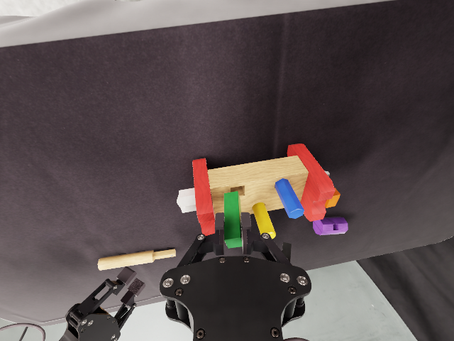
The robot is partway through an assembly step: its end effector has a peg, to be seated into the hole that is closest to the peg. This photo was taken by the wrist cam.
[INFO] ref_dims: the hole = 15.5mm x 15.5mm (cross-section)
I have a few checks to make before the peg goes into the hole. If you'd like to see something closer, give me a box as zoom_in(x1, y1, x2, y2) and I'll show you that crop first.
zoom_in(180, 160, 280, 260)
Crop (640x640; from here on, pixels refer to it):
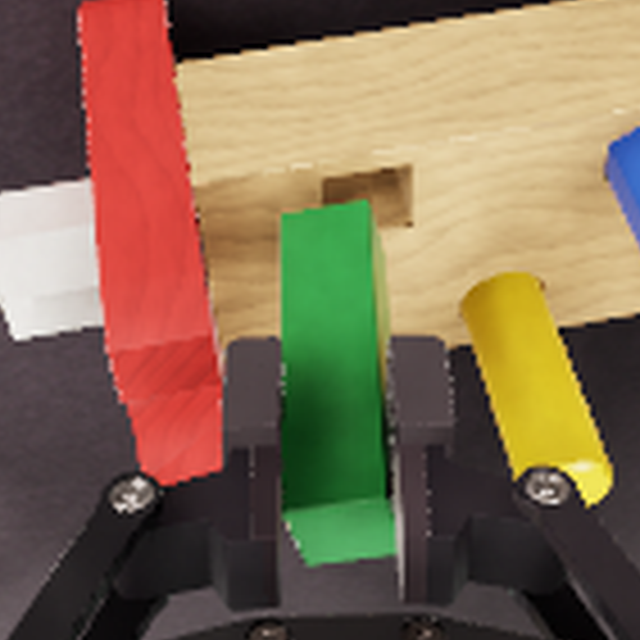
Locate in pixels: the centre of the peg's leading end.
(333, 232)
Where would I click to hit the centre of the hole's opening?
(367, 203)
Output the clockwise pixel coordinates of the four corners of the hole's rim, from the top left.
(320, 180), (412, 164), (412, 225), (325, 240)
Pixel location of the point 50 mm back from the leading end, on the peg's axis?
(344, 509)
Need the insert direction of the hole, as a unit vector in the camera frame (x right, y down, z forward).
[-0.17, -0.66, 0.73]
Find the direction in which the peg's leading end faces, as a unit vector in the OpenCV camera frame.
[-0.01, -0.67, 0.74]
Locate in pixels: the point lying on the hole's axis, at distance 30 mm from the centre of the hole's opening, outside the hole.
(407, 346)
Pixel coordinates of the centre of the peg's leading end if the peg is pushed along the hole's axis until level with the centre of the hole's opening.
(326, 203)
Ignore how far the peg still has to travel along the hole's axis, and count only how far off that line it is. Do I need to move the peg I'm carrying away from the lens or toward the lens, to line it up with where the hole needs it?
I need to move it away from the lens.
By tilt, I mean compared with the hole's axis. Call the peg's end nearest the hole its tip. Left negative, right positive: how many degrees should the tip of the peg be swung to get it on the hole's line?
-8.8°
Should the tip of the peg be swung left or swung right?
It should be swung left.
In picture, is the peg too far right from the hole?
No
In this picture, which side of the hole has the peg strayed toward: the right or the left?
It has strayed toward the left.
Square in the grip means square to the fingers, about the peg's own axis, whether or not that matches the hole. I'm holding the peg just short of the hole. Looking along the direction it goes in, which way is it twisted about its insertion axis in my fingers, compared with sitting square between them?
Counterclockwise
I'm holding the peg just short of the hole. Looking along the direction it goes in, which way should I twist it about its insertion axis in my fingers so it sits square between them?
Clockwise
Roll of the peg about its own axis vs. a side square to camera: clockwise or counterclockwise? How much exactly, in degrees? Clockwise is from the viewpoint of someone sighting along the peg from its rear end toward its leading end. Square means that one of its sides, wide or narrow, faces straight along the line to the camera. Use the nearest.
Counterclockwise, 10.8 degrees
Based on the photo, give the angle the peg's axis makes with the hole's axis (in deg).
8.9 degrees
